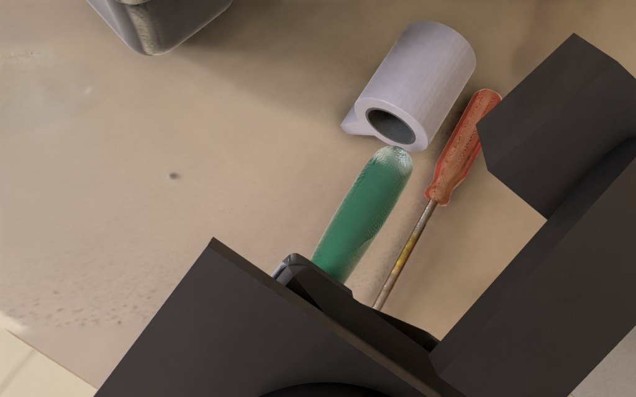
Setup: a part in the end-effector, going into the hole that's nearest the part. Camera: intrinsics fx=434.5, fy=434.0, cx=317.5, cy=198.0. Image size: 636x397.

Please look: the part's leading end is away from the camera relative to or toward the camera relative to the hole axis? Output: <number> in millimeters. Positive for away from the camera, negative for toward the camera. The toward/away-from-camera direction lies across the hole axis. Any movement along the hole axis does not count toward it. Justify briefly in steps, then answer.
Leading end at (401, 150), hole at (390, 126)
Gap along the axis ≈ 7.7 mm
Pushed straight in, it lands at (409, 138)
Its miss has a component of 0.1 px away from the camera
Scale that way ≈ 0.87 px/mm
Offset = 0.1 / 0.87 = 0.1 mm
Answer: 0.1
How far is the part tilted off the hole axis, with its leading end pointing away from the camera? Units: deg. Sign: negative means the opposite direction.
6
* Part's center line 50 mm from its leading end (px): (348, 236)
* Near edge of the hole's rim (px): (395, 116)
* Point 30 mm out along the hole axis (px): (358, 176)
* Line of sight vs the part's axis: 62°
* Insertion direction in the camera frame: [0.53, -0.82, 0.20]
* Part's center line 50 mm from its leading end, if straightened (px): (347, 238)
